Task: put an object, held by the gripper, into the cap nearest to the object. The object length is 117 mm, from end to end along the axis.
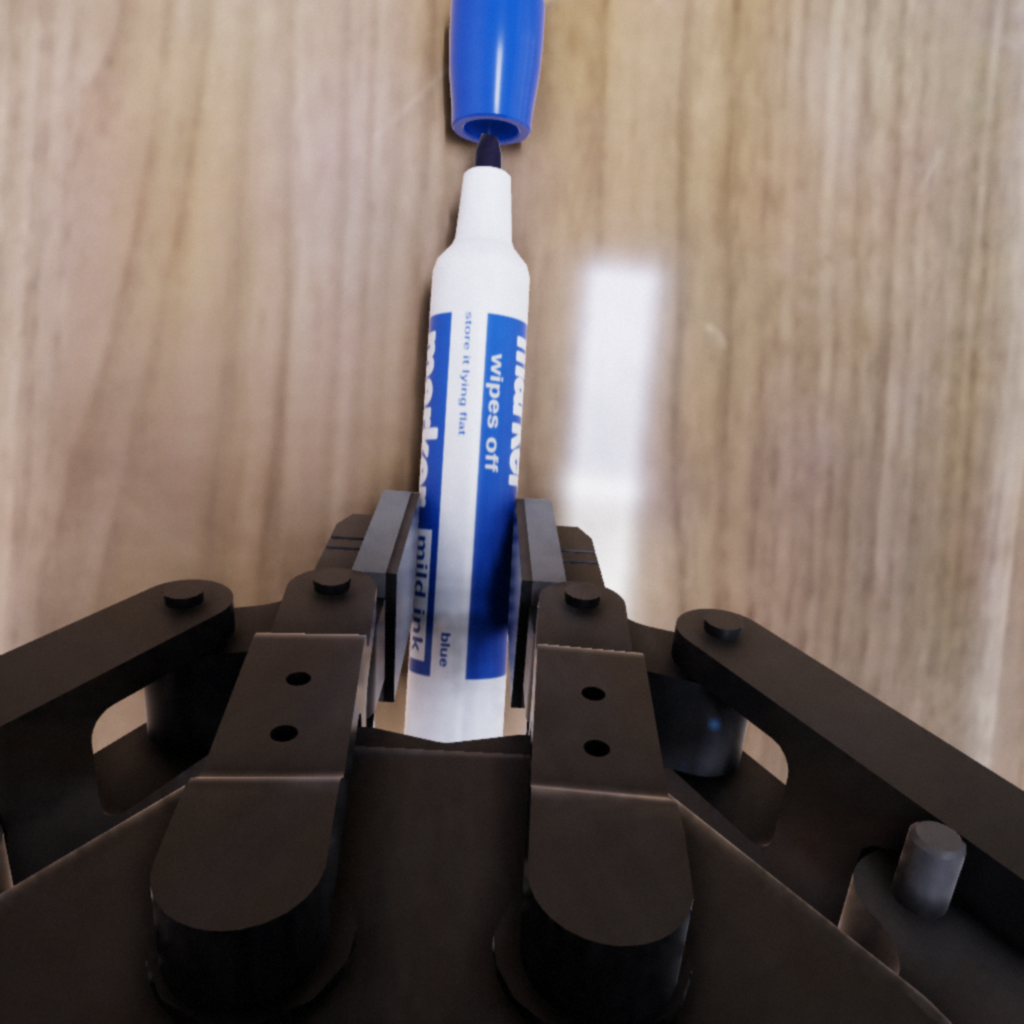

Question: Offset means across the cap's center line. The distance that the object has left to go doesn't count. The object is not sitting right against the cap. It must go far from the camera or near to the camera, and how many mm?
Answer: Far from the camera, by 5.8 mm.
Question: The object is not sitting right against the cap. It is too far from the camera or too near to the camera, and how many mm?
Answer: Too near to the camera, by 5.8 mm.
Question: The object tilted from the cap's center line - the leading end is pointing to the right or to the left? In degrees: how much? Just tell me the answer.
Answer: 0 degrees
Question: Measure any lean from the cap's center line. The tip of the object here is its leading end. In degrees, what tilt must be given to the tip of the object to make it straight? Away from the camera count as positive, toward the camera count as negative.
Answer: -4°
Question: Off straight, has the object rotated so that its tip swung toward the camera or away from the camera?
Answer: Away from the camera
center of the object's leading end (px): (487, 130)
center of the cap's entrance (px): (491, 130)
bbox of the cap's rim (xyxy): [464, 119, 518, 141]
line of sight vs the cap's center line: 69 degrees
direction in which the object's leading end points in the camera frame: [0.06, -1.00, 0.01]
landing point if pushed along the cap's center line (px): (487, 118)
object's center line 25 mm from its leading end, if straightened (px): (479, 265)
